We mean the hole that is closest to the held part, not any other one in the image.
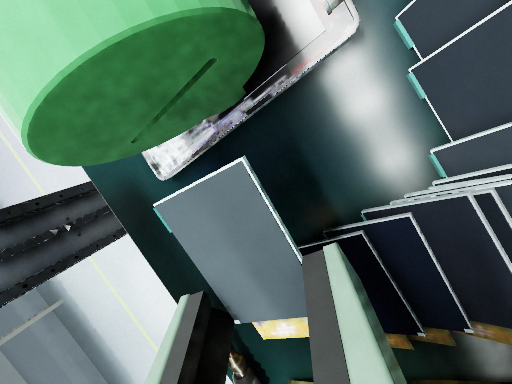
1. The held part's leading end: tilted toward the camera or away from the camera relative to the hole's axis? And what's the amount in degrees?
6° toward
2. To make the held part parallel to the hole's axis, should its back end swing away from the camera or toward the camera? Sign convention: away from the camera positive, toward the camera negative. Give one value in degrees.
-6
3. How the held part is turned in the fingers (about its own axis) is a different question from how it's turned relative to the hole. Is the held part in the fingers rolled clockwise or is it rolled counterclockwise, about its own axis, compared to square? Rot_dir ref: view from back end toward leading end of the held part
Counterclockwise
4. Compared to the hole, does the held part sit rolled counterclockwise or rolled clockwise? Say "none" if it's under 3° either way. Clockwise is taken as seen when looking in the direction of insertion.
none
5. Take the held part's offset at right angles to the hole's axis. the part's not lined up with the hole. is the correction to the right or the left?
to the right
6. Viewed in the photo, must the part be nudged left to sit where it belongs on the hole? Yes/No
No
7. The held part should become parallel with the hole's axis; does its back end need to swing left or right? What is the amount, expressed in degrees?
0°
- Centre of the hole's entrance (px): x=167, y=107
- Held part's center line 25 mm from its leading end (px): x=229, y=243
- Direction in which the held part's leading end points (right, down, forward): [-0.50, -0.84, -0.21]
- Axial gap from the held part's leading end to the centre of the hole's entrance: 24 mm
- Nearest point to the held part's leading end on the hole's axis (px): x=208, y=172
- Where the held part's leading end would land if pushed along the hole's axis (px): x=148, y=119
